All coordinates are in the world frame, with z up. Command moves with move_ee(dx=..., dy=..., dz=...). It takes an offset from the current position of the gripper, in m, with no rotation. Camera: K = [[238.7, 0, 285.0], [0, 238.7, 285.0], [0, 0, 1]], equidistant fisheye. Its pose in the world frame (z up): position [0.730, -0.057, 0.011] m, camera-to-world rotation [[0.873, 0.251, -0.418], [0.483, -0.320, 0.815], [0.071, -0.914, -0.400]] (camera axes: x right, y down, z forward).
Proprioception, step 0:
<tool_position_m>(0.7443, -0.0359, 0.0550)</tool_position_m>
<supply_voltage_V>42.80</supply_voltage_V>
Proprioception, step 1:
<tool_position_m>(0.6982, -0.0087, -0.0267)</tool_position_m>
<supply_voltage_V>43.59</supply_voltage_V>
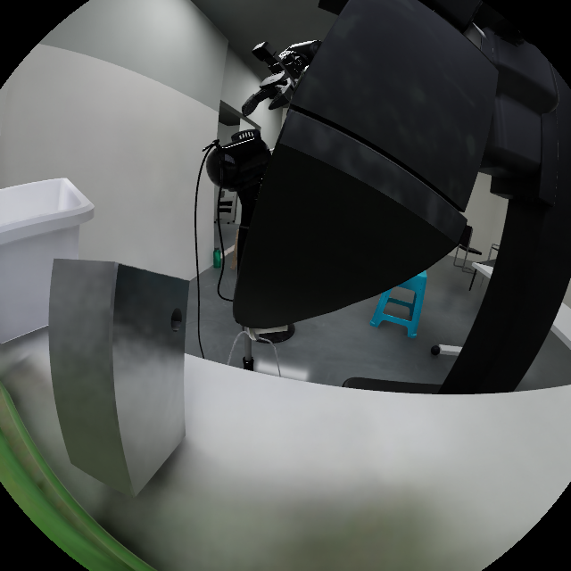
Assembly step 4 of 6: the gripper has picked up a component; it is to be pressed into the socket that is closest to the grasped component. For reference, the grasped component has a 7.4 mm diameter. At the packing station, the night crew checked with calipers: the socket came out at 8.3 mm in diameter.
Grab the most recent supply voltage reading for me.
43.59 V
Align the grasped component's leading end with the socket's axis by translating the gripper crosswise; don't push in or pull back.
move_ee(dx=-0.0015, dy=0.0031, dz=-0.0028)
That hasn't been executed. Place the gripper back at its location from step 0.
move_ee(dx=0.0461, dy=-0.0272, dz=0.0817)
